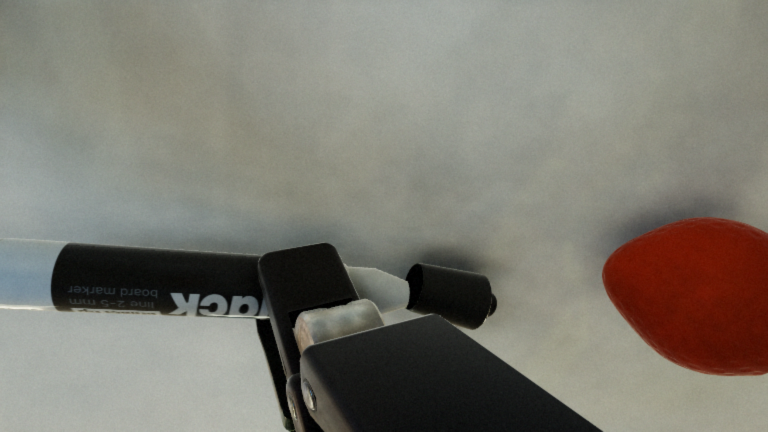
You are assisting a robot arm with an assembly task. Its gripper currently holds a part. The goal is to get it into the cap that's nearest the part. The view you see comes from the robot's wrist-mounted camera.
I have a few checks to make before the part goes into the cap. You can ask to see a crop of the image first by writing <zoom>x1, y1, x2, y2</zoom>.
<zoom>340, 250, 450, 360</zoom>
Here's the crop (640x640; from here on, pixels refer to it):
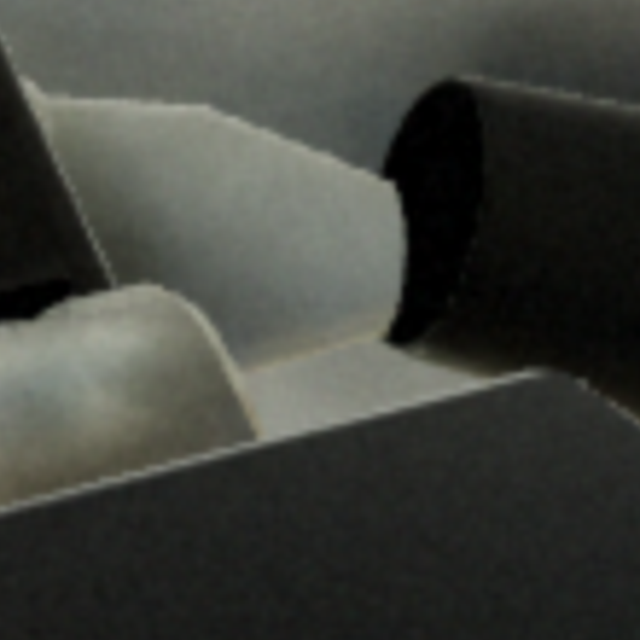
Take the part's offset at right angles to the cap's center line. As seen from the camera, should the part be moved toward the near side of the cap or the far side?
far
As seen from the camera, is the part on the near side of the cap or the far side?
near
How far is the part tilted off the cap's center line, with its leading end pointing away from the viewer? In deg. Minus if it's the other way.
-6.4
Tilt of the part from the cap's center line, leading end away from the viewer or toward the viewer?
Toward
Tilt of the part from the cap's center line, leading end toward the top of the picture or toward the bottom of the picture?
Up
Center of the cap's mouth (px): (423, 212)
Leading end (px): (382, 257)
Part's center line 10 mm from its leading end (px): (194, 247)
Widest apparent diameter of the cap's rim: 269 px
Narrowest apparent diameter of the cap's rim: 105 px
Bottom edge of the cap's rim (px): (393, 345)
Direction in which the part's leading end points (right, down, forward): [0.97, 0.09, 0.22]
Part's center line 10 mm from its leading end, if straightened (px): (205, 216)
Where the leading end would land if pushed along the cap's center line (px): (456, 274)
